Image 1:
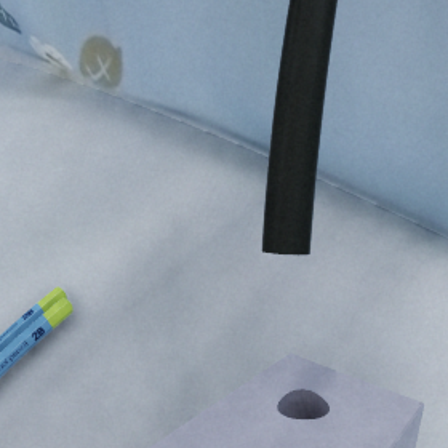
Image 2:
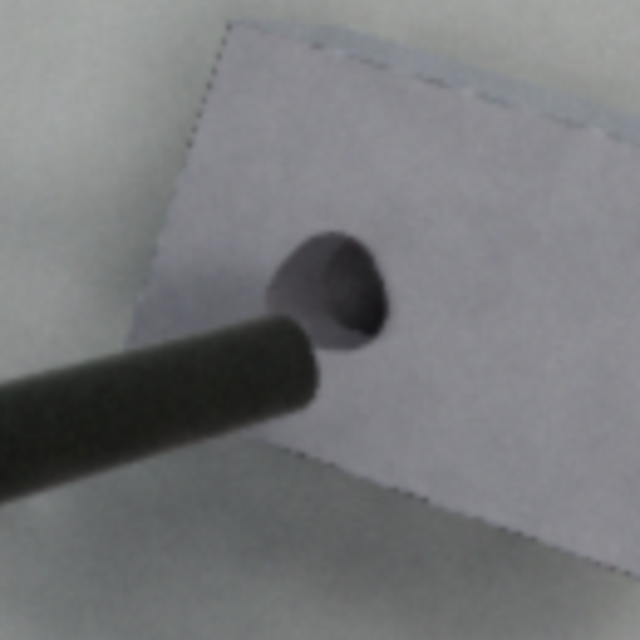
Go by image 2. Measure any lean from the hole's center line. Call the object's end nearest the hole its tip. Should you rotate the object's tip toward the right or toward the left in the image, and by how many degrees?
Toward the left, 9.7°

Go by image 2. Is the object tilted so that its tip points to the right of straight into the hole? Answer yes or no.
yes

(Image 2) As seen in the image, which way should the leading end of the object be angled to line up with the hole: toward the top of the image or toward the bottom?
bottom

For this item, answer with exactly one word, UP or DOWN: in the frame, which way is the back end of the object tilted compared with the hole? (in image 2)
DOWN

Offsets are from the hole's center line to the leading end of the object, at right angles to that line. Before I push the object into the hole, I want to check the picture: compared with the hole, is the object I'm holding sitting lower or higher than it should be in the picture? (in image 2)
lower

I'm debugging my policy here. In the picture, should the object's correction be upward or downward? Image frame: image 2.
Upward

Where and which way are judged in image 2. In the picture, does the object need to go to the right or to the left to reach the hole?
It needs to go to the left.
